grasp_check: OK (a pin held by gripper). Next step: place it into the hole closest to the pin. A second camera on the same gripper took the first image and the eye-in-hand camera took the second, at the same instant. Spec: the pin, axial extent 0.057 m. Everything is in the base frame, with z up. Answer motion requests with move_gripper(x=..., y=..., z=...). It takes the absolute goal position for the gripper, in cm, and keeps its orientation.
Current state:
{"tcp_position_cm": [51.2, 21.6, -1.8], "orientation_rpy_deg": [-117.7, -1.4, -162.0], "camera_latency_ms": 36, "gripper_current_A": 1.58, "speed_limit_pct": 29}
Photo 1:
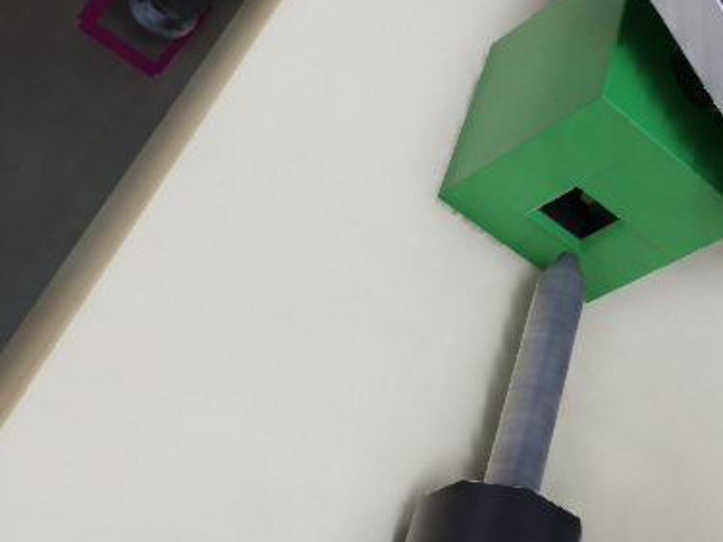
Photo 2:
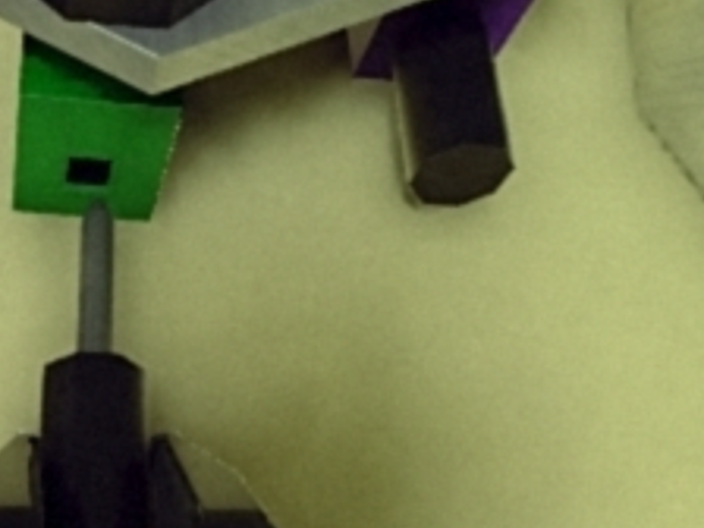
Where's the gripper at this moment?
[51.2, 21.6, -1.8]
